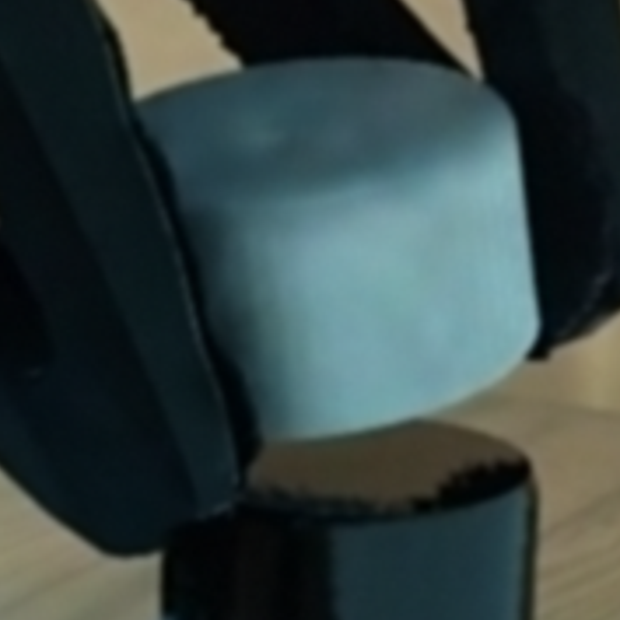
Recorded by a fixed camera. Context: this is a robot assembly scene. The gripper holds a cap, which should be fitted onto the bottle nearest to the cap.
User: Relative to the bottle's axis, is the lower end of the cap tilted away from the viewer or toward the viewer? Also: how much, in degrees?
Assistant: 7° away
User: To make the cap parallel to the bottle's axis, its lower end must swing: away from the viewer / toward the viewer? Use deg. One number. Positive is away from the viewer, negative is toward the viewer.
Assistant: -7
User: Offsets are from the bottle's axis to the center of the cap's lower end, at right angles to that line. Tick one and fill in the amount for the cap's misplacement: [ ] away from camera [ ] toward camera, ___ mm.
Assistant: Away from camera, 4.2 mm
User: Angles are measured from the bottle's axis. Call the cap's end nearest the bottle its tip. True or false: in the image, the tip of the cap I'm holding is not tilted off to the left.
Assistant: True
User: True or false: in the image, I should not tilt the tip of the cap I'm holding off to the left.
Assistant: False
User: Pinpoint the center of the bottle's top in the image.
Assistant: (351, 460)
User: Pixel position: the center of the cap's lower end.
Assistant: (310, 349)
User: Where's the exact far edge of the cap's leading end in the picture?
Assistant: (309, 268)
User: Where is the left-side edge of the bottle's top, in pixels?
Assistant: (160, 456)
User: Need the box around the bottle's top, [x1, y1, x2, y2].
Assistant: [161, 409, 540, 516]
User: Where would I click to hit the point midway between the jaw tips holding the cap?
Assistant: (408, 434)
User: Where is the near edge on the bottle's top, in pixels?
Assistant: (350, 516)
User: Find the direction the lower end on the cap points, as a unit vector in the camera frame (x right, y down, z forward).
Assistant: [0.13, 0.88, 0.45]
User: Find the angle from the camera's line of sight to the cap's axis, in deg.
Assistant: 68
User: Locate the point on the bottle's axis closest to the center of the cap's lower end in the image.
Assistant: (353, 366)
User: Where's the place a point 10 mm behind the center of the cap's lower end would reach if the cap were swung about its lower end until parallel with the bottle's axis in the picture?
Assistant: (313, 201)
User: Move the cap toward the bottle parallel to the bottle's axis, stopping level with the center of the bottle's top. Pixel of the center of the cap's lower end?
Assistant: (307, 442)
